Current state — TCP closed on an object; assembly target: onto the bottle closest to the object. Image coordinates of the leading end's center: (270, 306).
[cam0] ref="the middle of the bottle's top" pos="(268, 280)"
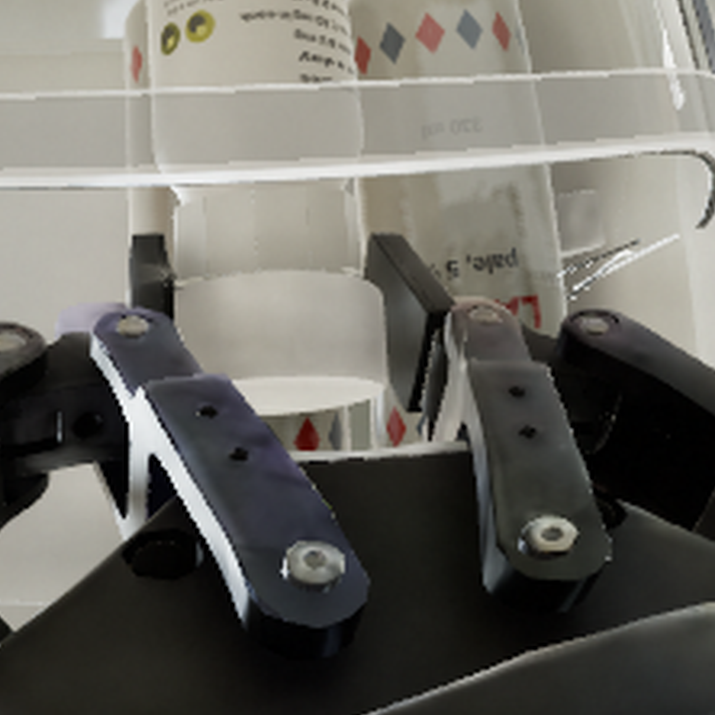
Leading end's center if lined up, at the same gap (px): (269, 307)
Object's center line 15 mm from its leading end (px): (272, 380)
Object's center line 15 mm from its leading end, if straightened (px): (273, 381)
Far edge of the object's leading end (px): (271, 333)

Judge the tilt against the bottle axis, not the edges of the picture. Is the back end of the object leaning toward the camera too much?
Yes

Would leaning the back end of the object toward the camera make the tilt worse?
Yes
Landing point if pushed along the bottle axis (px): (268, 278)

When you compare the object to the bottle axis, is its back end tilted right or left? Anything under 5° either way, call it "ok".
ok

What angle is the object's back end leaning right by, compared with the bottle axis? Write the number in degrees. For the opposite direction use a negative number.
0
